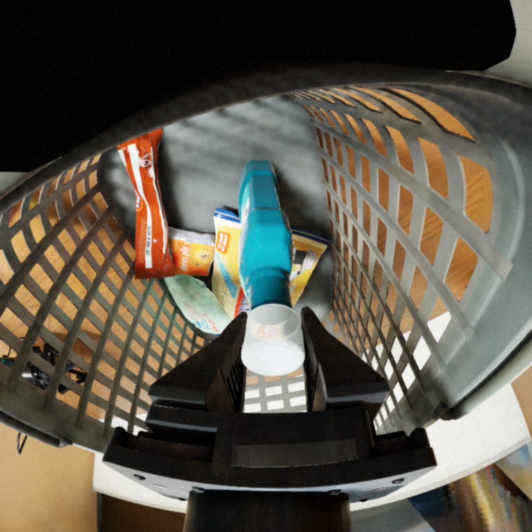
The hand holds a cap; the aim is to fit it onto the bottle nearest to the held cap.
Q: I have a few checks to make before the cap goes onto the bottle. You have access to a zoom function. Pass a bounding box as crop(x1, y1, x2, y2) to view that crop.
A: crop(220, 260, 340, 380)
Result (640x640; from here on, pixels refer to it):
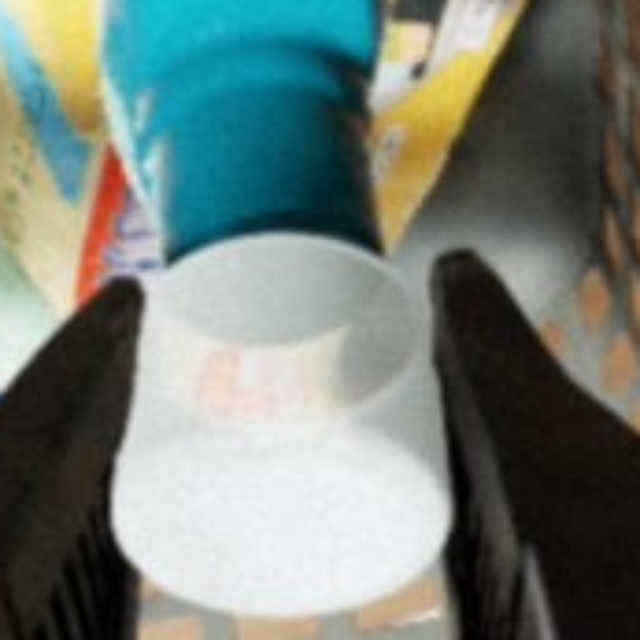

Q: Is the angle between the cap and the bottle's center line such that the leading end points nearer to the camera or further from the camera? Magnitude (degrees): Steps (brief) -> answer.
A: Leading end at [281, 336]
20 mm back along its center line: [281, 482]
If it were straight, that would be at [300, 493]
The difference has a component of 11.8 px nearer to the camera
At about 4.65 px/mm, that's 11.8 / 4.65 = 2.5 mm
Its back end leans asin(2.5 / 20) = 7° that way, so its leading end points further from the camera
Answer: 7° further

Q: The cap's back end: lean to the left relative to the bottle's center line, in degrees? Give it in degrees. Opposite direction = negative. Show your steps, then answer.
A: Leading end at [281, 336]
20 mm back along its center line: [281, 482]
If it were straight, that would be at [300, 493]
The difference has a component of 17.4 px to the left
At about 9.92 px/mm, that's 17.4 / 9.92 = 1.8 mm
Its back end leans asin(1.8 / 20) = 5° that way, so its leading end points to the right
Answer: +5

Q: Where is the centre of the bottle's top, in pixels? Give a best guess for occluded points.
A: [275, 289]

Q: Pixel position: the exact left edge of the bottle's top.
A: [161, 302]

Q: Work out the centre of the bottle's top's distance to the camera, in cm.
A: 16.3 cm

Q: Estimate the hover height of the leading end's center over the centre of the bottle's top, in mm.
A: 6.6

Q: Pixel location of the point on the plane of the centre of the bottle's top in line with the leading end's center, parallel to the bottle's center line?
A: [276, 289]

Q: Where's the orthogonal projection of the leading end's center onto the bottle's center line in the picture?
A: [281, 336]
